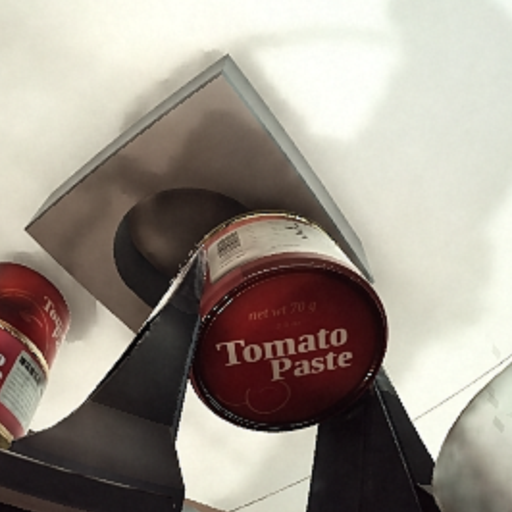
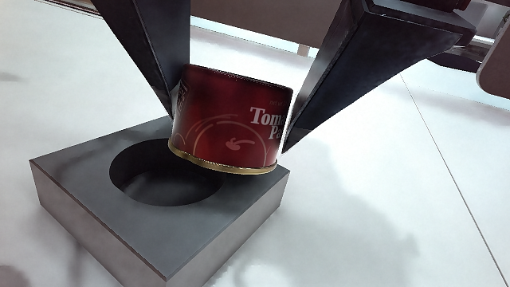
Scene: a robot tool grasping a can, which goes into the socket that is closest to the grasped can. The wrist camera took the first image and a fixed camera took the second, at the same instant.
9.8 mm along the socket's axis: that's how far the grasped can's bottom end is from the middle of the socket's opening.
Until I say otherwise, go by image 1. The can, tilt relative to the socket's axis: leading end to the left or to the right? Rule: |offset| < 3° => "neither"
Left
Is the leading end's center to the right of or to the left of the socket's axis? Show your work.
Leading end at [266, 290], socket at [192, 261]
Gap along the axis ≈ 9.8 mm
Pushed straight in, it lands at [265, 272]
Its miss has a component of 73.4 px to the right
Scale that way ≈ 2.98 px/mm
Offset = 73.4 / 2.98 = 24.6 mm
Final answer: Right
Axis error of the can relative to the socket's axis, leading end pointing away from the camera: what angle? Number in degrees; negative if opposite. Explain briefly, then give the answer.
Leading end at [266, 290]
30 mm back along its center line: [284, 339]
If it were straight, that would be at [267, 361]
The difference has a component of 19.4 px nearer to the camera
At about 2.56 px/mm, that's 19.4 / 2.56 = 7.6 mm
Its back end leans asin(7.6 / 30) = 15° that way, so its leading end points further from the camera
Final answer: +15
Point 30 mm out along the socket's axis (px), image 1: [181, 323]
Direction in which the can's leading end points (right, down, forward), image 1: [-0.11, -0.33, 0.94]
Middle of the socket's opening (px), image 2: [171, 166]
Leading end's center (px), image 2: [223, 153]
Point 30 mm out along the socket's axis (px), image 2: [174, 112]
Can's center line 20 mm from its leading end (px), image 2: [231, 114]
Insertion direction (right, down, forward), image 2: [-0.19, 0.85, 0.50]
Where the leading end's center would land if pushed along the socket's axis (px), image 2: [221, 168]
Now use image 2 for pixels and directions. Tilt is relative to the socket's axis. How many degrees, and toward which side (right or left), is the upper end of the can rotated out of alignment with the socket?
5° to the right
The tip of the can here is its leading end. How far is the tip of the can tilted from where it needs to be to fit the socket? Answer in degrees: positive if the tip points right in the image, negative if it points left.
-5°
